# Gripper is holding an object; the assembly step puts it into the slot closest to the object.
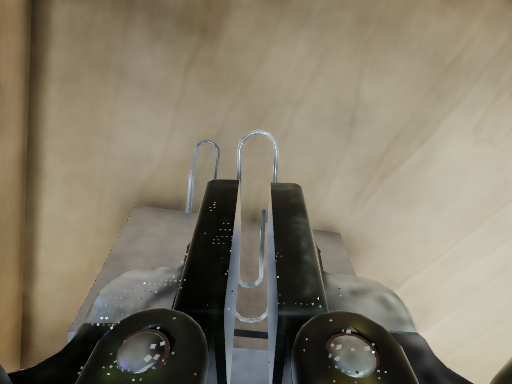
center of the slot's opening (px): (248, 333)
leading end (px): (250, 322)
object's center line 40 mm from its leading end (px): (254, 170)
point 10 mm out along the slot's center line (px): (255, 309)
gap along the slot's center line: 7.3 mm
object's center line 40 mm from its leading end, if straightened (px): (285, 190)
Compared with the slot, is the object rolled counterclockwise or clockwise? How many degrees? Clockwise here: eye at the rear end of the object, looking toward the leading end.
clockwise, 1°
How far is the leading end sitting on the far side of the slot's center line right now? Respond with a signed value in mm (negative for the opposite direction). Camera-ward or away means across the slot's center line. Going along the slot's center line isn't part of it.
-2.3
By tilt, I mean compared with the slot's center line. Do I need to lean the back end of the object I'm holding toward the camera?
Yes.
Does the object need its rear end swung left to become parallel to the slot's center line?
no
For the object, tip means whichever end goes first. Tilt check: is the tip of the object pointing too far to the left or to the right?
right
